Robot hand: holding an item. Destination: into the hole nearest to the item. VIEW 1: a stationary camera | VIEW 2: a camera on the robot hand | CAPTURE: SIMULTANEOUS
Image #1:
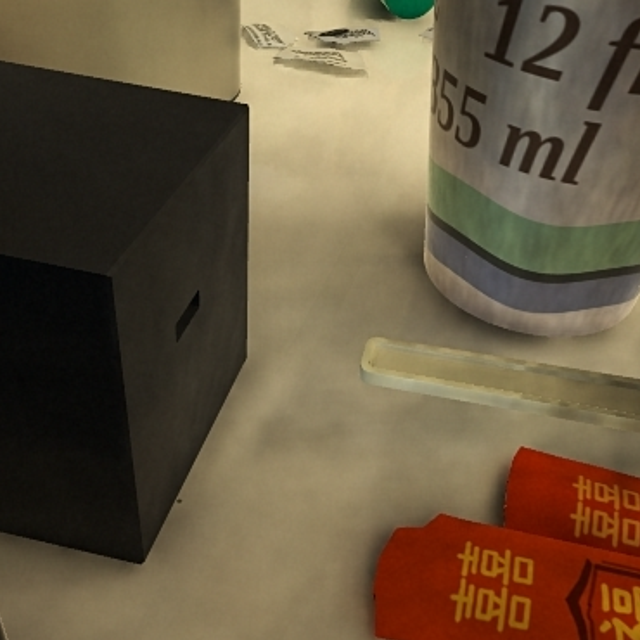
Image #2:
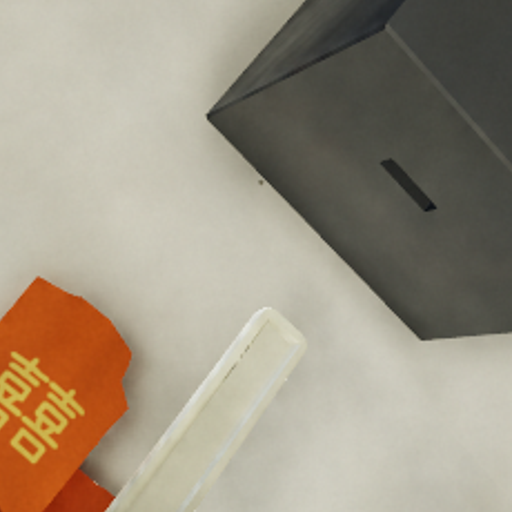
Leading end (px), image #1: (363, 358)
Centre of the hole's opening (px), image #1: (188, 315)
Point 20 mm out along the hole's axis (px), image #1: (298, 337)
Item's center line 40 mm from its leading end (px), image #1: (598, 398)
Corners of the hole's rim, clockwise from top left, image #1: (199, 288), (199, 306), (176, 343), (175, 325)
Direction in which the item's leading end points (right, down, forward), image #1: [-0.98, -0.17, 0.08]
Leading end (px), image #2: (286, 324)
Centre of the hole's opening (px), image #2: (408, 185)
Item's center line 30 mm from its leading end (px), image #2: (173, 479)
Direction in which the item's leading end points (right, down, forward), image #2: [0.56, -0.77, 0.32]
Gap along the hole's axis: 3.19 cm
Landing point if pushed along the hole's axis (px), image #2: (400, 178)
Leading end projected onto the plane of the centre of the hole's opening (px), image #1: (184, 322)

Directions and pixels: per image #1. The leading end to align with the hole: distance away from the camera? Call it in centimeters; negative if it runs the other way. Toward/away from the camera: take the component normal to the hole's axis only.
0.12

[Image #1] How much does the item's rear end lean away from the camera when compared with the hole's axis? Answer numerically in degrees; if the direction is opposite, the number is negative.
1

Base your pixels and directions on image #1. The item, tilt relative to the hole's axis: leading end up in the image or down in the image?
Down

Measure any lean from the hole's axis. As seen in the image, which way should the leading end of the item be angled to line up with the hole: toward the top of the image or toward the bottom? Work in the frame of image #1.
top

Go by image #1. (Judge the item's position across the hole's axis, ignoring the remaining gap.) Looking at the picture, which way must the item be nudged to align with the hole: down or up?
Up

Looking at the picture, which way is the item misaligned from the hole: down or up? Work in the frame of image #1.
Down

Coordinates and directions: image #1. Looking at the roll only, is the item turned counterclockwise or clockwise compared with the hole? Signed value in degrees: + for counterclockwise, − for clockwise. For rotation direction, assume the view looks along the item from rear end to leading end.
2

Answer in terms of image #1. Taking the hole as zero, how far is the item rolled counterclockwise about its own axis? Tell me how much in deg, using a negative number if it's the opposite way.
2

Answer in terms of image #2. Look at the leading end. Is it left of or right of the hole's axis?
Left
